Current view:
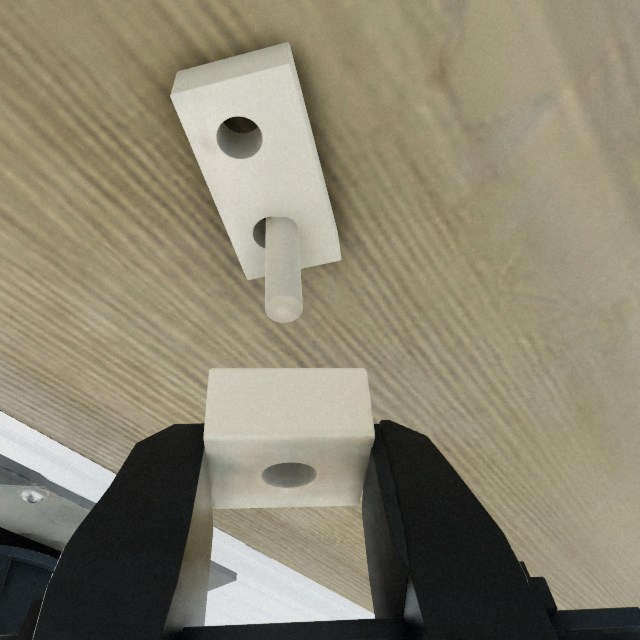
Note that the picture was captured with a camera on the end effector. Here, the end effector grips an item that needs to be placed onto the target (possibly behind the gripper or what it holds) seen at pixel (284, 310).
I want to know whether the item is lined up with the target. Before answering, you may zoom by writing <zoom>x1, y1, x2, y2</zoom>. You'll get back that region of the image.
<zoom>100, 250, 370, 520</zoom>
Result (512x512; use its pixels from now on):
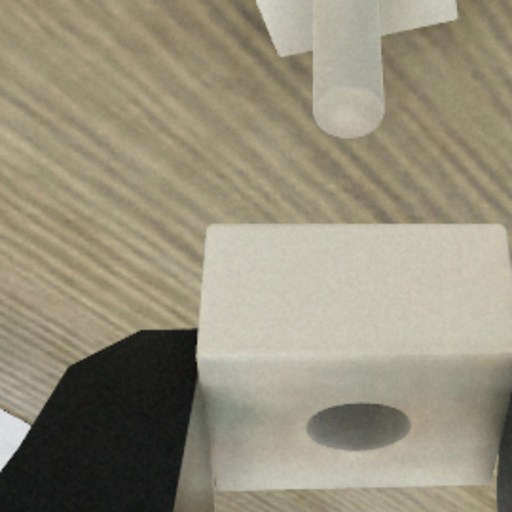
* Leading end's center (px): [354, 299]
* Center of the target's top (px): [349, 115]
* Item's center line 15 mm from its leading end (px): [357, 428]
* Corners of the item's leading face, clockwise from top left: [203, 220], [509, 218], [479, 364], [222, 368]
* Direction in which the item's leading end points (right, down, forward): [-0.05, -0.76, 0.65]
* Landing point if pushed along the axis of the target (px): [349, 111]
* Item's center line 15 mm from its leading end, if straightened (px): [358, 420]
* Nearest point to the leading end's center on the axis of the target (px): [354, 304]
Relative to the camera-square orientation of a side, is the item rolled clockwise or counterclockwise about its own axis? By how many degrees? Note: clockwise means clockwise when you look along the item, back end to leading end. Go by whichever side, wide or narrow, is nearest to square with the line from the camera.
Clockwise, 2°
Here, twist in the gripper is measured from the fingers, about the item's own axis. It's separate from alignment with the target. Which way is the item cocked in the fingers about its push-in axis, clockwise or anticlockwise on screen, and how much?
clockwise, 2°
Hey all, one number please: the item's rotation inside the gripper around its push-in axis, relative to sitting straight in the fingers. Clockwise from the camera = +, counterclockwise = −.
2°
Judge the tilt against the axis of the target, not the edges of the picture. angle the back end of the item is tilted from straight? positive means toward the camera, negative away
-6°
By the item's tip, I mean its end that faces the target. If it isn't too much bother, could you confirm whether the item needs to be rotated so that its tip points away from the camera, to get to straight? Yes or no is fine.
Yes
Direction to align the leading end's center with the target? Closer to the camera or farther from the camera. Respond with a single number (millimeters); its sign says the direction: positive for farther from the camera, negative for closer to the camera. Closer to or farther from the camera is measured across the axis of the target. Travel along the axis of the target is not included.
+0.8
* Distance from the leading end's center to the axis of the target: 0.8 mm
